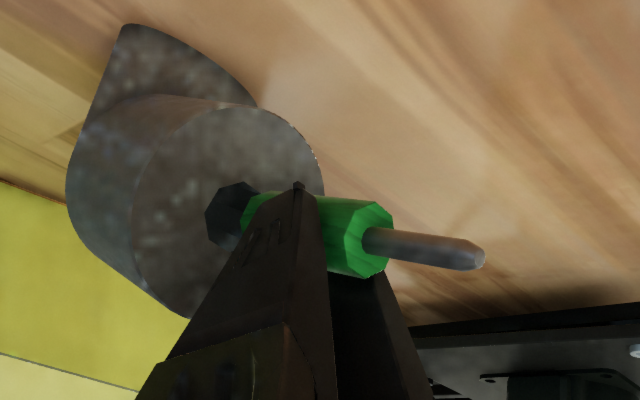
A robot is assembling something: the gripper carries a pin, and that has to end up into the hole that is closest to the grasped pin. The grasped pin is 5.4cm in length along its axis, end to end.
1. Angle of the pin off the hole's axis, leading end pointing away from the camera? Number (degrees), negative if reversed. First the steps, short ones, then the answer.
If it were straight, the pin would be seen about 34° from end-on
It's seen about 39° from end-on
Its back end leans 39 - 34 = 5° farther from the camera, so its leading end points closer to the camera
Answer: -5
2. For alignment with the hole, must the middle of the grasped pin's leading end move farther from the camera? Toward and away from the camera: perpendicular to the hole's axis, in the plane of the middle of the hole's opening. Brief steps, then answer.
Leading end at (265, 223), hole at (236, 216)
Gap along the axis ≈ 6.2 mm
Pushed straight in, it lands at (250, 217)
Its miss has a component of 13.5 px farther from the camera
Scale that way ≈ 3.93 px/mm
Offset = 13.5 / 3.93 = 3.4 mm
Answer: no
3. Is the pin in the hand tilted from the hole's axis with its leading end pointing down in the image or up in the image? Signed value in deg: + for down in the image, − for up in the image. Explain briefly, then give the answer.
Leading end at (265, 223)
50 mm back along its center line: (459, 254)
If it were straight, that would be at (433, 288)
The difference has a component of 41.5 px up in the image
At about 6.38 px/mm, that's 41.5 / 6.38 = 6.5 mm
Its back end leans asin(6.5 / 50) = 7° that way, so its leading end points down in the image
Answer: 7
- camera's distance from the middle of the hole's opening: 15.2 cm
